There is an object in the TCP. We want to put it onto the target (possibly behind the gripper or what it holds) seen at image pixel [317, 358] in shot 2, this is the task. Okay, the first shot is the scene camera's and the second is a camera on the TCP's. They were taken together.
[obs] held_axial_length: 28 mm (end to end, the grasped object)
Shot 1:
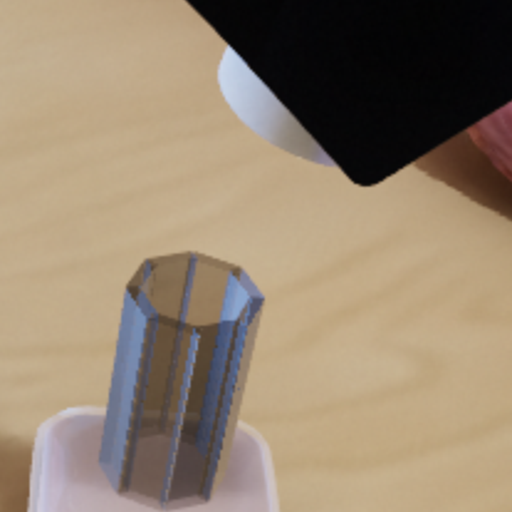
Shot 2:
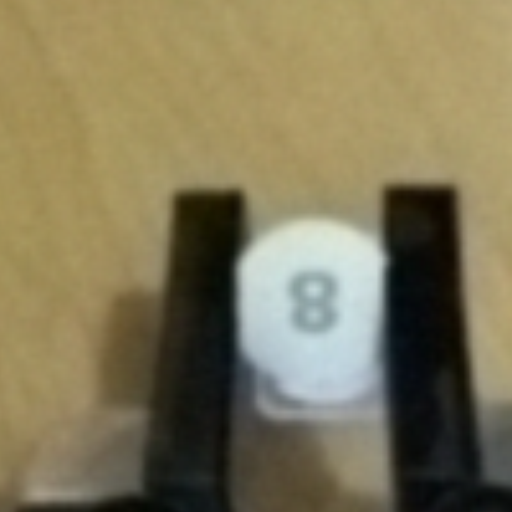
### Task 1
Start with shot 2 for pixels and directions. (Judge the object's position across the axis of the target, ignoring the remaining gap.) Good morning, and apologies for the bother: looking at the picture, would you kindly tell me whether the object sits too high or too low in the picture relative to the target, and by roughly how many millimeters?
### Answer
Too high, by 7 mm
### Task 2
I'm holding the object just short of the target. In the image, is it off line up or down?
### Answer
up
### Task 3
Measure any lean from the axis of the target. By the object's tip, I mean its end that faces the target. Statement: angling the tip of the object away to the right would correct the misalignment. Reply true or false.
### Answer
true
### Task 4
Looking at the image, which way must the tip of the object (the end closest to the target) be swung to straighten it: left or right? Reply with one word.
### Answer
right
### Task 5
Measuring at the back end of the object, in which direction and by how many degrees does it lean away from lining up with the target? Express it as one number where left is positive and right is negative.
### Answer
-3.5°
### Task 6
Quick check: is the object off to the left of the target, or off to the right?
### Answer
It's off to the right.
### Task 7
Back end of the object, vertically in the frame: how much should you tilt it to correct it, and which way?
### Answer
12.3°, down
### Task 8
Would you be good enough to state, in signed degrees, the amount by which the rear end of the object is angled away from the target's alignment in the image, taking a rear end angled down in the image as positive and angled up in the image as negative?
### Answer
-12.3°
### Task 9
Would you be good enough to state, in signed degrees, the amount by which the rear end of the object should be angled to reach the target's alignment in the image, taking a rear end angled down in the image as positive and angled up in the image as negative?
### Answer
+12.3°
